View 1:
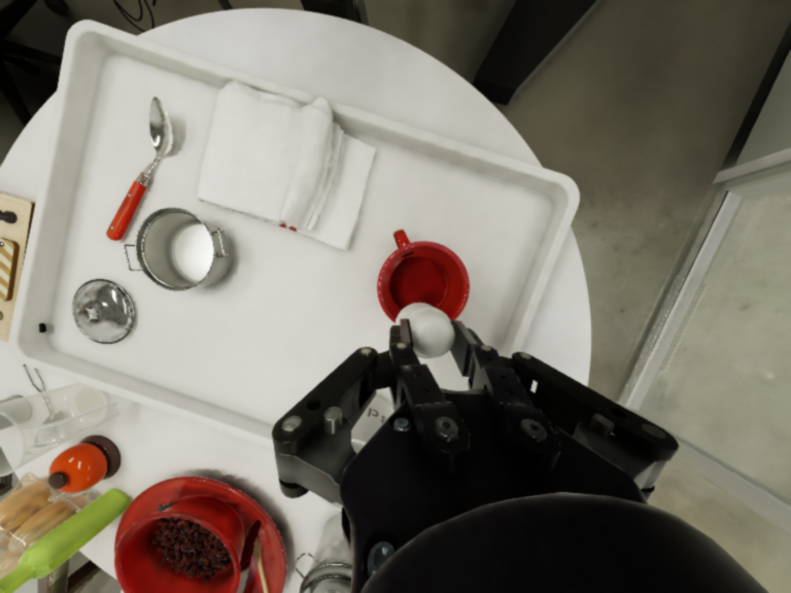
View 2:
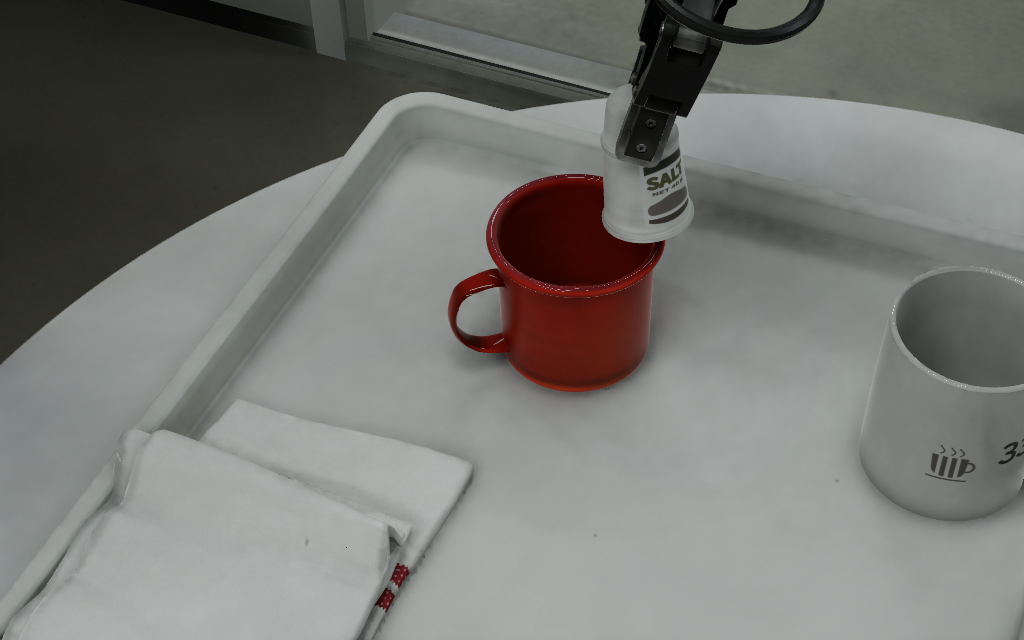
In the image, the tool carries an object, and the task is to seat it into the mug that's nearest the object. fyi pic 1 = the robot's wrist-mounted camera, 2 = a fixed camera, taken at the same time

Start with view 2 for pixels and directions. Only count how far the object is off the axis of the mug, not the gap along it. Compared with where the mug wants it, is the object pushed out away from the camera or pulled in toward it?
Pulled in

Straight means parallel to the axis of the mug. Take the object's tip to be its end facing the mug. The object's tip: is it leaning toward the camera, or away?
toward

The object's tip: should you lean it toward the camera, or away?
away

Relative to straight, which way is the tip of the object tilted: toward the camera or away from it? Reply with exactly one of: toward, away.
toward

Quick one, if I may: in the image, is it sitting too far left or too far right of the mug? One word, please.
right

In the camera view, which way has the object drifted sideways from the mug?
To the right

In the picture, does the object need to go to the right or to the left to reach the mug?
It needs to go to the left.

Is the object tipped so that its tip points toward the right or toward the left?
Its tip points toward the right.
